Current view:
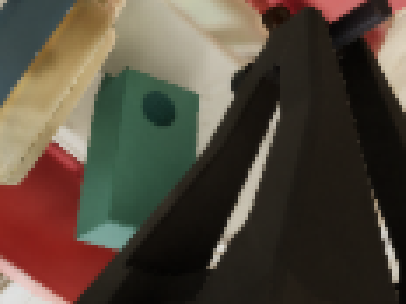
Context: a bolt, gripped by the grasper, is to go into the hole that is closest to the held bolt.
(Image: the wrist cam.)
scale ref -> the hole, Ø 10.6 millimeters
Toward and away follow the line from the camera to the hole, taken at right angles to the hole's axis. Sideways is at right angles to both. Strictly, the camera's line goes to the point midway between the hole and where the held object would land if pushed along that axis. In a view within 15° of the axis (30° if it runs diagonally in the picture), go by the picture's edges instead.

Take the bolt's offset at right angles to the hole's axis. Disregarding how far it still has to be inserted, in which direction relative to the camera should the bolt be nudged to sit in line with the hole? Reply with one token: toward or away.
toward
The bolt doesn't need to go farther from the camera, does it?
No, it doesn't.
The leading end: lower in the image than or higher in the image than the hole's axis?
Lower
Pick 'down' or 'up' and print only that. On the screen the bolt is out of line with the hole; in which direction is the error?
down
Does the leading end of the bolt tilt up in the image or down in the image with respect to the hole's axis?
Up
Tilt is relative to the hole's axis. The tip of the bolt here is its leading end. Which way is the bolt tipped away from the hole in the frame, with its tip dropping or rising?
rising
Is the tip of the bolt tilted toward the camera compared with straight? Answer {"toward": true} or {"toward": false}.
{"toward": false}
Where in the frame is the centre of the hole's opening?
(159, 108)
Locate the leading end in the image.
(246, 88)
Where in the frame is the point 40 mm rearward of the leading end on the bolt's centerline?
(356, 23)
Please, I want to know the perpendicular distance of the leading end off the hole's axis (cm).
1.15 cm
